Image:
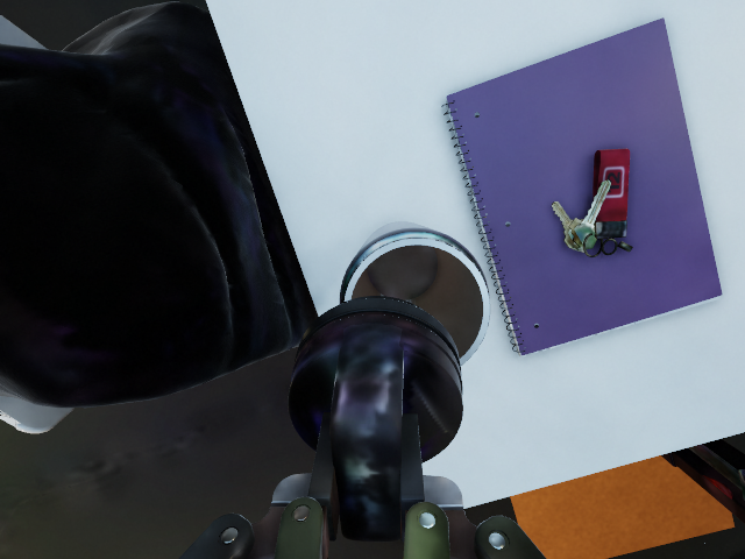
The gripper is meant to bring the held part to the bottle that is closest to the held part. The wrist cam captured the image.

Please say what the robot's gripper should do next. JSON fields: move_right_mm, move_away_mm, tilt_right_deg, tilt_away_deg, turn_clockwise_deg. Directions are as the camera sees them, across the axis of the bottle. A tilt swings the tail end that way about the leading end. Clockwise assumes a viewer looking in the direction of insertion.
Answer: {"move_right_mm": 21.5, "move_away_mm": -16.5, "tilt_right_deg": 4, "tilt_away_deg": -19, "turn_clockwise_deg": 0}
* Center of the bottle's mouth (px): (416, 311)
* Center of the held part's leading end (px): (378, 356)
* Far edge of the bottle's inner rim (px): (422, 374)
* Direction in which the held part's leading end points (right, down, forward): [0.06, -0.48, 0.88]
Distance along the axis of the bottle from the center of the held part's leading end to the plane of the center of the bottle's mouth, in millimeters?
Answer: Can't tell exactly when looking along the axis: probably 14 to 37 mm. A side view would help.
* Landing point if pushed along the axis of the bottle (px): (378, 345)
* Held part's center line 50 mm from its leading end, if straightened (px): (375, 401)
